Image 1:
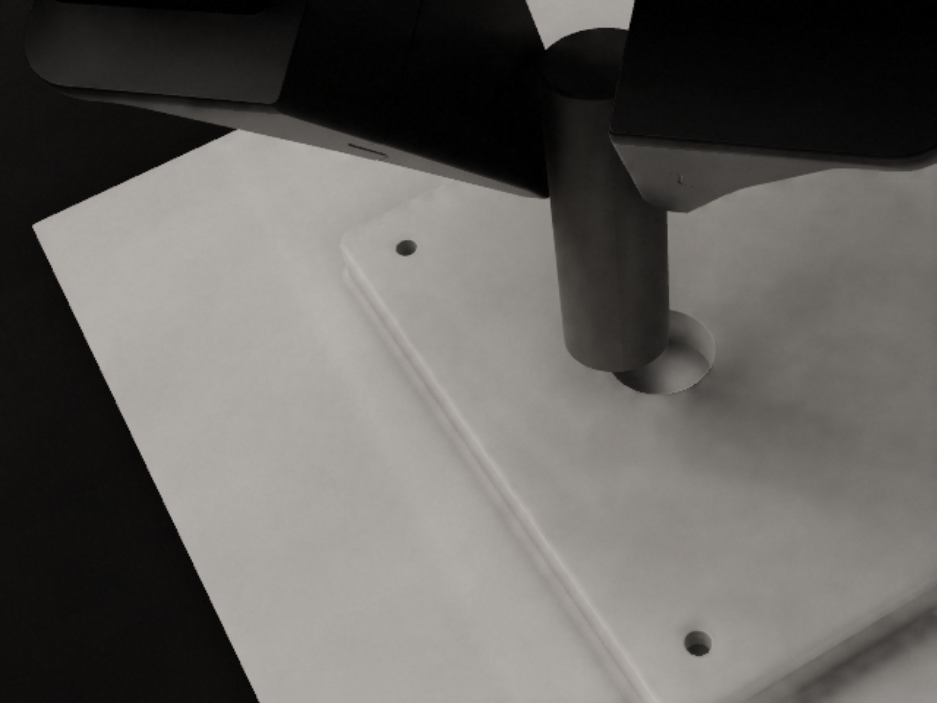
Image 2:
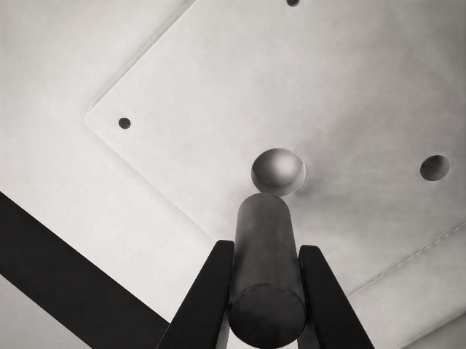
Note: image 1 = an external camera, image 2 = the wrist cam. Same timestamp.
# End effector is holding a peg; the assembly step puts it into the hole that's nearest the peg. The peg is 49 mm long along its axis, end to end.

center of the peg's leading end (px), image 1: (616, 336)
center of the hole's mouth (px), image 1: (659, 350)
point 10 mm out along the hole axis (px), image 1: (657, 311)
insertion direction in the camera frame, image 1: [0.14, 0.61, 0.78]
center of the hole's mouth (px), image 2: (278, 173)
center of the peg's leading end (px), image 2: (263, 216)
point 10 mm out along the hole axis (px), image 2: (279, 187)
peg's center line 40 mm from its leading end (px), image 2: (266, 292)
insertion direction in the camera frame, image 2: [0.04, -0.44, 0.90]
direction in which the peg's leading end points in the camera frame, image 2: [0.05, -0.33, 0.94]
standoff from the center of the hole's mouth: 13.2 mm
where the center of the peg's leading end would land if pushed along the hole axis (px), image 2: (262, 195)
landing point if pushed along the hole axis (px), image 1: (621, 387)

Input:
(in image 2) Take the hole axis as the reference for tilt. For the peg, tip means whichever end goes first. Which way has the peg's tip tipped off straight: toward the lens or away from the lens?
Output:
Away from the lens, by 7°.

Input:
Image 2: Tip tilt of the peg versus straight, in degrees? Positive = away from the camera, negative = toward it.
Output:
+7°

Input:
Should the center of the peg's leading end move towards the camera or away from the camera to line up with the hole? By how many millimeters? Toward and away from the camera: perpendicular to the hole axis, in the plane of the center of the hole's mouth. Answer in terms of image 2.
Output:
towards, 7.7 mm

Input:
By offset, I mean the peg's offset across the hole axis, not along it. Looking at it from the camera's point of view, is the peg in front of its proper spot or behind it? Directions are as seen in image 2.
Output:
behind
